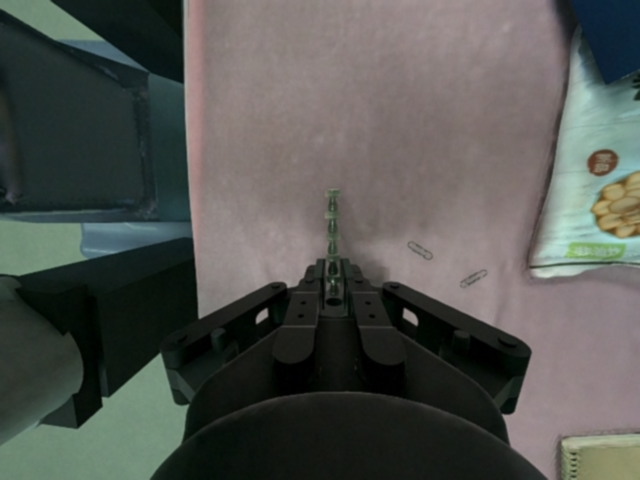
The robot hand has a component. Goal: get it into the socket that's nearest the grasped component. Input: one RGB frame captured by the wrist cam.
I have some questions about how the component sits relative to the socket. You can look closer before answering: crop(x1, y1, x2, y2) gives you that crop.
crop(270, 230, 370, 330)
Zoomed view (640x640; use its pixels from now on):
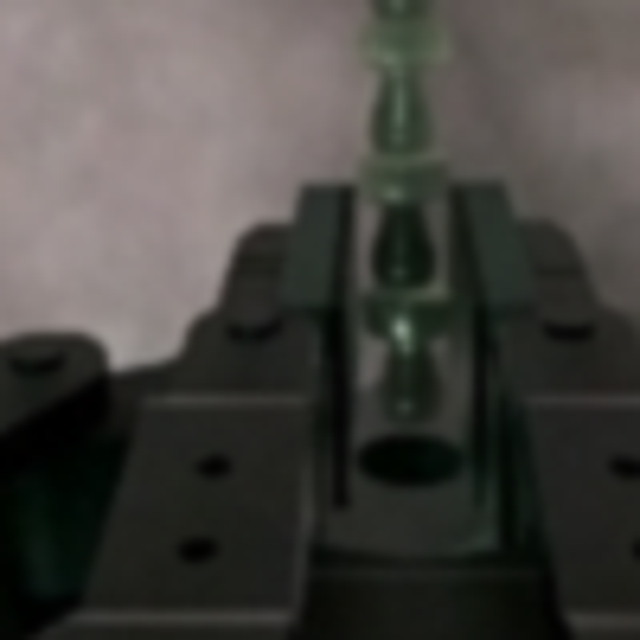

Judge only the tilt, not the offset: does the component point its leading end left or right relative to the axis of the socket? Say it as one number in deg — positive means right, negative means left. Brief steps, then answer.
Leading end at (410, 420)
50 mm back along its center line: (405, 9)
If it were straight, that would be at (407, 13)
The difference has a component of 1.9 px left
At about 8.56 px/mm, that's 1.9 / 8.56 = 0.2 mm
Its tail end leans asin(0.2 / 50) = 0° that way
Final answer: 0

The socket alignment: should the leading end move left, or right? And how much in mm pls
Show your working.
Leading end at (410, 420), socket at (410, 459)
Gap along the axis ≈ 3.1 mm
Pushed straight in, it lands at (410, 444)
Its miss has a component of 0.4 px right
Scale that way ≈ 8.31 px/mm
Offset = 0.4 / 8.31 = 0.0 mm
Final answer: 0.0 mm

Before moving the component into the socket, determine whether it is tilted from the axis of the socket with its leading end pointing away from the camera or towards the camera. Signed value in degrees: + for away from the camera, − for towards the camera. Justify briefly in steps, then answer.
If it were straight, the component would be seen about 65° from end-on
It's seen about 71° from end-on
Its tail end leans 71 - 65 = 6° away from the camera, so its leading end points towards the camera
Final answer: -6

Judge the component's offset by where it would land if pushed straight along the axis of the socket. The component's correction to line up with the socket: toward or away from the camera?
Toward
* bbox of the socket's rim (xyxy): [354, 433, 466, 487]
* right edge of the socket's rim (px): (467, 459)
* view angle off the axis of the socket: 63°
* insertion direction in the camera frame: [0.02, 0.98, 0.18]
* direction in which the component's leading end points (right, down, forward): [0.02, 1.00, 0.06]
